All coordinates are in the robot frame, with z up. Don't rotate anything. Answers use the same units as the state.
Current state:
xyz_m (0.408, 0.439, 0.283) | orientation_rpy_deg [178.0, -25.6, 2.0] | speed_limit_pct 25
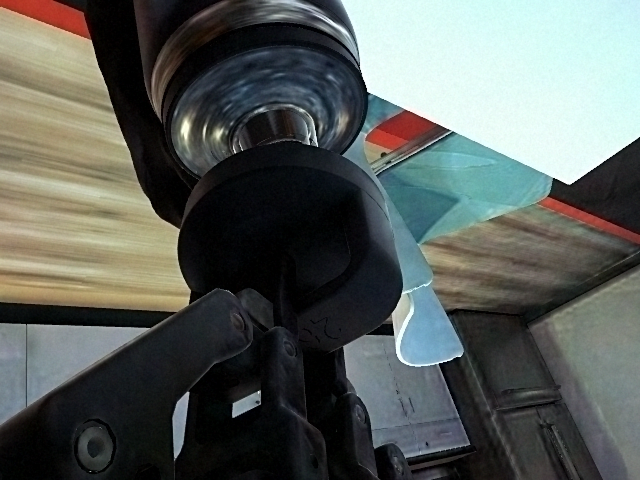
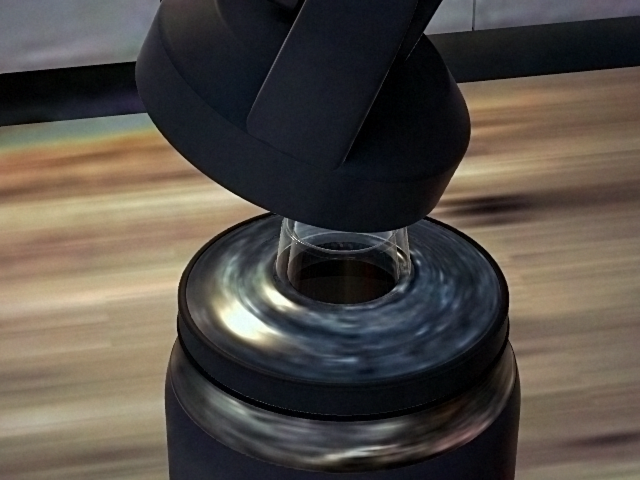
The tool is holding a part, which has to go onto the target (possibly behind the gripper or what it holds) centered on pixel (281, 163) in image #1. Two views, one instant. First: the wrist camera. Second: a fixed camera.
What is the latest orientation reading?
[178.0, -25.6, 2.0]

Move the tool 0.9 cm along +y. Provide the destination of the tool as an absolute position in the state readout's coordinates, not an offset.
(0.408, 0.448, 0.283)

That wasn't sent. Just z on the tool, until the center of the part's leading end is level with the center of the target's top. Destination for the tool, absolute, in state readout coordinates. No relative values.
(0.408, 0.439, 0.265)
